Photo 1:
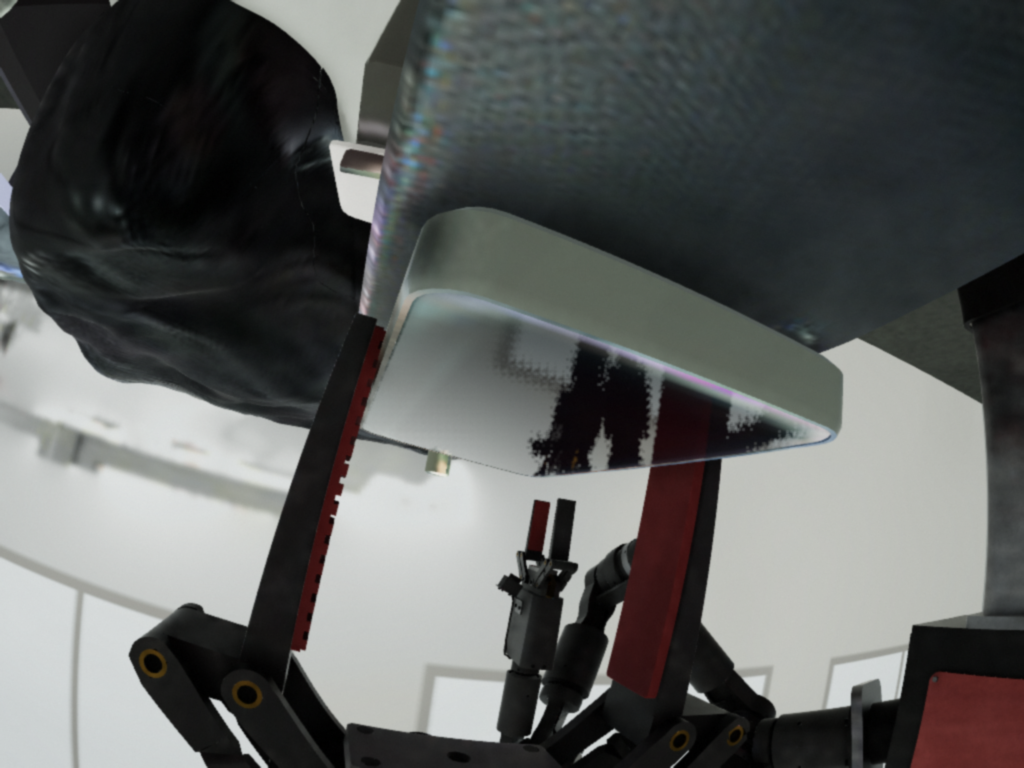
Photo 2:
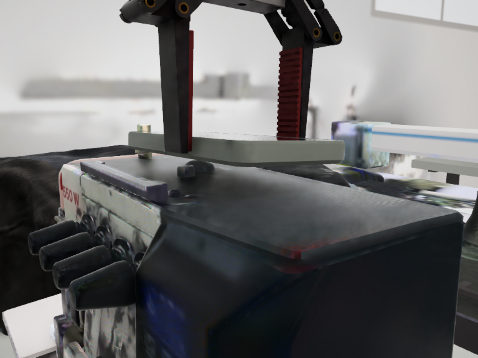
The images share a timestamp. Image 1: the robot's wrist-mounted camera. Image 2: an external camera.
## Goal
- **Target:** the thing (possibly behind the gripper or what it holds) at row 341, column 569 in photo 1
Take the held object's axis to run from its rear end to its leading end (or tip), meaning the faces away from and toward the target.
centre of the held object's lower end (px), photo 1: (520, 389)
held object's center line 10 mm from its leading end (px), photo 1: (512, 423)
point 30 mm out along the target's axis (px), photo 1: (556, 442)
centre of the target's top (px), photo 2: (210, 180)
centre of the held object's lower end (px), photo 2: (221, 155)
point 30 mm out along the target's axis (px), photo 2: (210, 136)
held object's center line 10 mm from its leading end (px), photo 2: (222, 140)
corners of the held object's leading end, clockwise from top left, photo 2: (126, 148), (211, 147), (348, 163), (240, 167)
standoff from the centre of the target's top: 16.4 mm
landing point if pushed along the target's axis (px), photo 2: (222, 178)
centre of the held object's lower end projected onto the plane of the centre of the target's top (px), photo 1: (528, 335)
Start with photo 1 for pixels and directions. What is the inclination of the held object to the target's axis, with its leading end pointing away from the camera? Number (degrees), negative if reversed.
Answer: -1
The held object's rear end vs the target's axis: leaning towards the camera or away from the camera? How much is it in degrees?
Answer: away, 1°
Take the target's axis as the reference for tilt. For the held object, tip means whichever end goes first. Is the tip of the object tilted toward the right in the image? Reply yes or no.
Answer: yes
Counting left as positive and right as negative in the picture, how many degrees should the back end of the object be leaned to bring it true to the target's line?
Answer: -4°
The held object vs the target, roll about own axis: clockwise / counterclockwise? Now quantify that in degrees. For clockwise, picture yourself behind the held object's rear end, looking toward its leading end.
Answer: clockwise, 1°
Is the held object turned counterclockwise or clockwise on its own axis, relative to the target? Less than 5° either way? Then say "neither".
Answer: neither
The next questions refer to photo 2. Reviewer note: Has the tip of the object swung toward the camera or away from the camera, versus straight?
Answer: The tip has swung 4° toward the camera.
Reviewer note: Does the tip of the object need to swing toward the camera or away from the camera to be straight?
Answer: The tip needs to swing 4° away from the camera.
